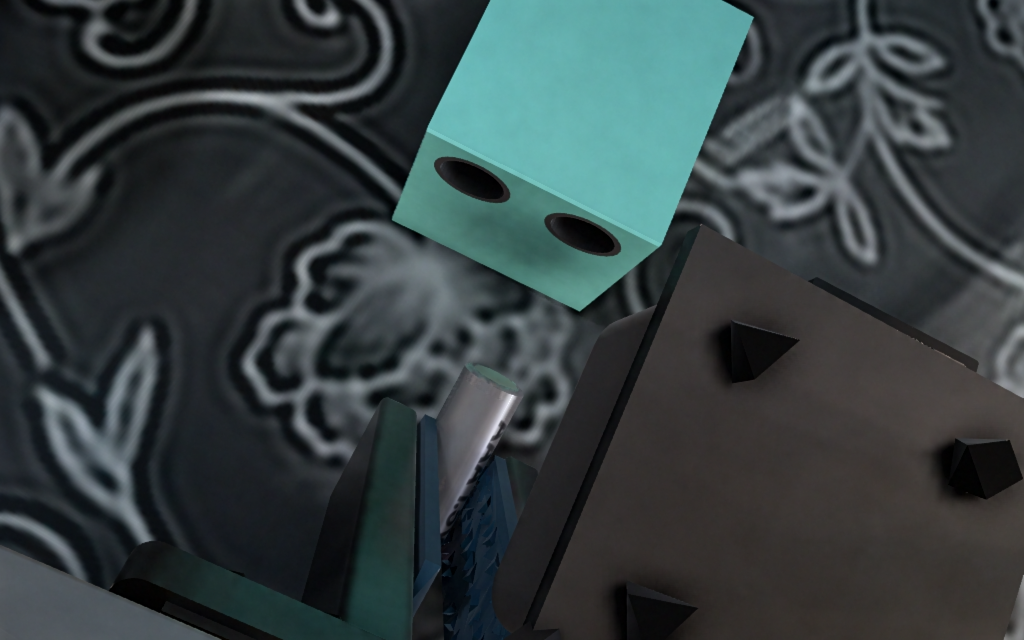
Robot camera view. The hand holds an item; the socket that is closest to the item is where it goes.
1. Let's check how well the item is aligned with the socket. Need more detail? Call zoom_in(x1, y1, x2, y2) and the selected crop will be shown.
zoom_in(290, 150, 690, 550)
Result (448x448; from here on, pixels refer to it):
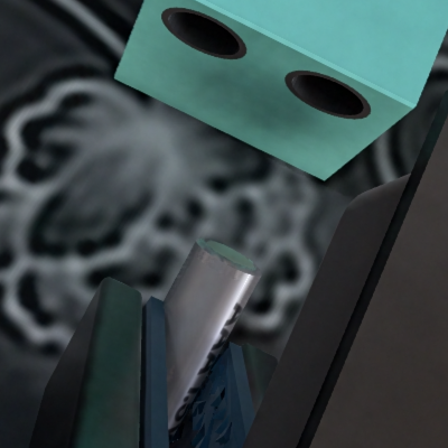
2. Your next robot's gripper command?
Tilt the item's tail end 5° to the right and 25° toward the viewer, pivoting on its leading end. Shift the item 4 mm to the right and 3 mm away from the viewer. Then guide it straight in.
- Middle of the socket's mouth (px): [327, 95]
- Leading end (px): [231, 253]
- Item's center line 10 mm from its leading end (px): [197, 315]
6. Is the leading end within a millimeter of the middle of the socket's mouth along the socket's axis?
No
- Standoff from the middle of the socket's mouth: 28 mm
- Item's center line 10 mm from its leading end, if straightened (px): [202, 318]
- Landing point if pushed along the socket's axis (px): [307, 79]
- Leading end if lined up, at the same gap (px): [253, 267]
